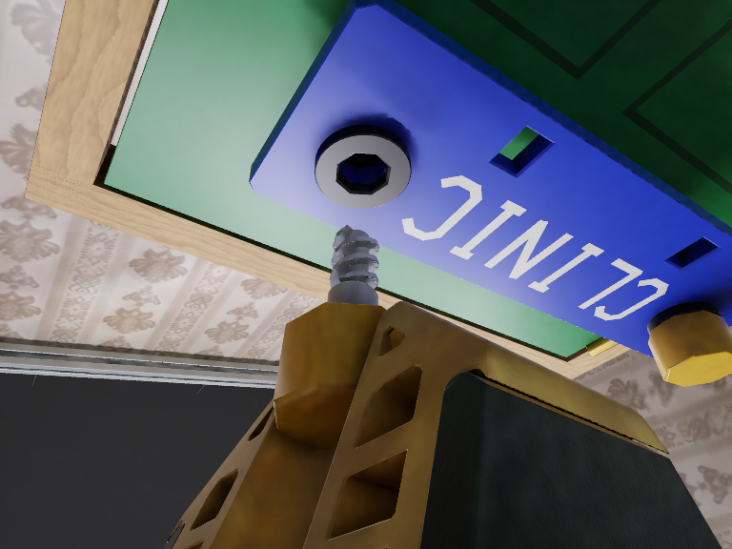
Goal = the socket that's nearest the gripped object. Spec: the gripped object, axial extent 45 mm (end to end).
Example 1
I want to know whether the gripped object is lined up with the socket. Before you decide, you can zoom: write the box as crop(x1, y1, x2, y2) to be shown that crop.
crop(190, 150, 490, 450)
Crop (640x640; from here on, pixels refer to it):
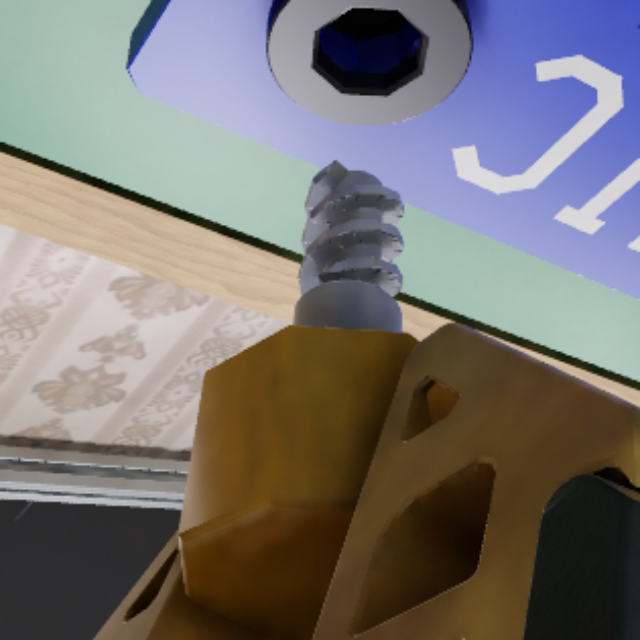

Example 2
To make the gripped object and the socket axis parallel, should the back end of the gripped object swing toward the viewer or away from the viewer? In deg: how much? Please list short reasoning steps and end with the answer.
Leading end at (355, 188)
30 mm back along its center line: (341, 425)
If it were straight, that would be at (364, 436)
The difference has a component of 10.8 px toward the viewer
At about 5.71 px/mm, that's 10.8 / 5.71 = 1.9 mm
Its back end leans asin(1.9 / 30) = 4° that way, so its leading end points away from the viewer
Answer: 4° away

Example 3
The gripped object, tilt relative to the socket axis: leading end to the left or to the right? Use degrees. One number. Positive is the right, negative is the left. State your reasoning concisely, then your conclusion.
Leading end at (355, 188)
30 mm back along its center line: (341, 425)
If it were straight, that would be at (364, 436)
The difference has a component of 21.9 px to the left
At about 11.24 px/mm, that's 21.9 / 11.24 = 1.9 mm
Its back end leans asin(1.9 / 30) = 4° that way, so its leading end points to the right
Answer: 4

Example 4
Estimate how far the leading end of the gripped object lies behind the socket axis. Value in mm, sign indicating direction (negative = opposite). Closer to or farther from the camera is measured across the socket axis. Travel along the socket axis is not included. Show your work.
Leading end at (355, 188), socket at (369, 53)
Gap along the axis ≈ 19.6 mm
Pushed straight in, it lands at (351, 65)
Its miss has a component of 11.5 px away from the viewer
Scale that way ≈ 6.58 px/mm
Offset = 11.5 / 6.58 = 1.7 mm
Answer: 1.7
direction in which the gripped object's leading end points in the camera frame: [0.03, -0.74, 0.67]
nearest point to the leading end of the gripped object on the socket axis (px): (376, 176)
